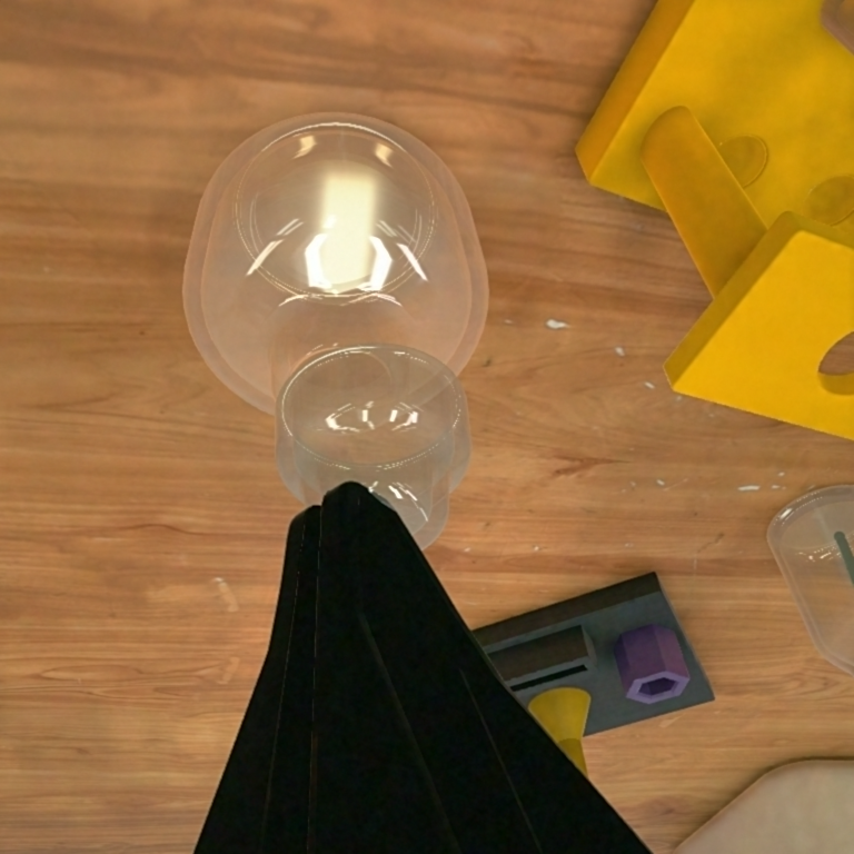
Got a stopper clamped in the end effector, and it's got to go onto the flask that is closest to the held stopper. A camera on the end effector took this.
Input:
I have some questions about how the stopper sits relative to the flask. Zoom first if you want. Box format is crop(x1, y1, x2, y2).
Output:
crop(230, 250, 610, 630)
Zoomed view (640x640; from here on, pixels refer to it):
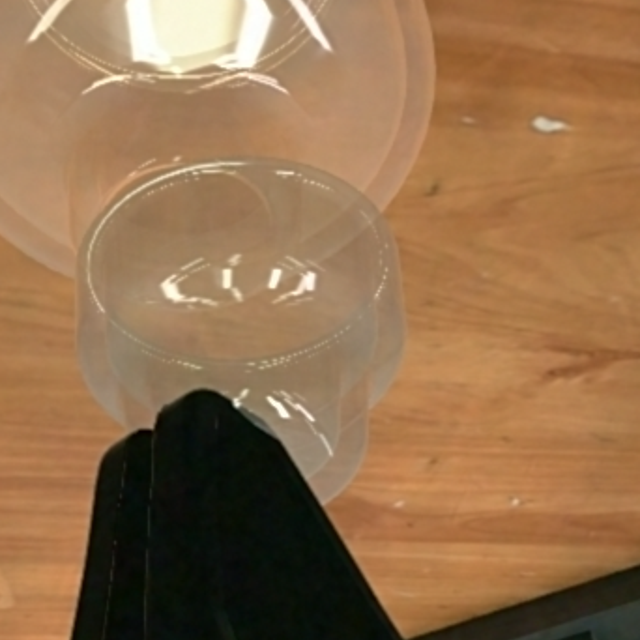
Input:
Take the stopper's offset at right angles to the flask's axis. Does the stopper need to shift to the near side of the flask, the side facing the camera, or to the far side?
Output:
far
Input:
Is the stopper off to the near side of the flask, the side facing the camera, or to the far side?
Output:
near
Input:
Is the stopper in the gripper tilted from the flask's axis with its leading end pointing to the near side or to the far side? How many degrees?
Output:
2.9° to the near side
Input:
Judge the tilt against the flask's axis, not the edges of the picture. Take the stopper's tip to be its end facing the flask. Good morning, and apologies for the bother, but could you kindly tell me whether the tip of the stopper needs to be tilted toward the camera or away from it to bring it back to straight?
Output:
Away
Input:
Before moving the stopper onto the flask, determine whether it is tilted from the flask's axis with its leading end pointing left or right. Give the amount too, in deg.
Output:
0.1° left
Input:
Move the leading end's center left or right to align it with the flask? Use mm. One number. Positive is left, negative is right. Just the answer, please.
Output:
+6.2
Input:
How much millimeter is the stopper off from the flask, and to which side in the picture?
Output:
6.2 mm to the right
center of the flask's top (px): (187, 239)
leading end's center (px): (238, 269)
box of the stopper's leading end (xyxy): [75, 151, 398, 370]
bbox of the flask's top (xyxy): [74, 152, 297, 316]
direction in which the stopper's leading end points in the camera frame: [-0.09, -0.75, 0.66]
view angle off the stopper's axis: 47.3°
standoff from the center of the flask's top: 14.5 mm
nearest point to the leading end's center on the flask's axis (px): (189, 318)
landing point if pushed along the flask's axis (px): (233, 190)
